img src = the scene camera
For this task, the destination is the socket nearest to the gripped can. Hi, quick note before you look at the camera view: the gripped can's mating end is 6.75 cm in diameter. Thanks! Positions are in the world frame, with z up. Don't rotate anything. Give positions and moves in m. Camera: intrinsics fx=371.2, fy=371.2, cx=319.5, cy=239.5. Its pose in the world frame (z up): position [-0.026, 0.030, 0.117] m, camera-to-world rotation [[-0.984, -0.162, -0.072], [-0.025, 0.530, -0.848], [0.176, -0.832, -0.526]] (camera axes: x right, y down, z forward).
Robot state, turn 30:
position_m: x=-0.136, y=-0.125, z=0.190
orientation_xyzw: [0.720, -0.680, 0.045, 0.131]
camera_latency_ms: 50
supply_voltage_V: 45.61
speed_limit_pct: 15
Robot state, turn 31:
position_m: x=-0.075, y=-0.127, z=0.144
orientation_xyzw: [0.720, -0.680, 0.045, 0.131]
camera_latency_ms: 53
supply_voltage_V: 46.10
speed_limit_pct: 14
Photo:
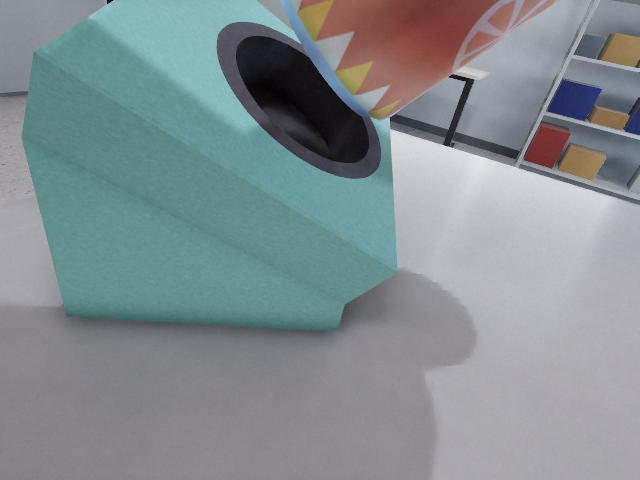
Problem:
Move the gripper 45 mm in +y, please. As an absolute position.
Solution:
x=-0.075, y=-0.082, z=0.144
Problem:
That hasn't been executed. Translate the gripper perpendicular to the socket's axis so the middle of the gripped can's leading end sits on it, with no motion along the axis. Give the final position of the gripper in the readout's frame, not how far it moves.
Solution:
x=-0.080, y=-0.127, z=0.142
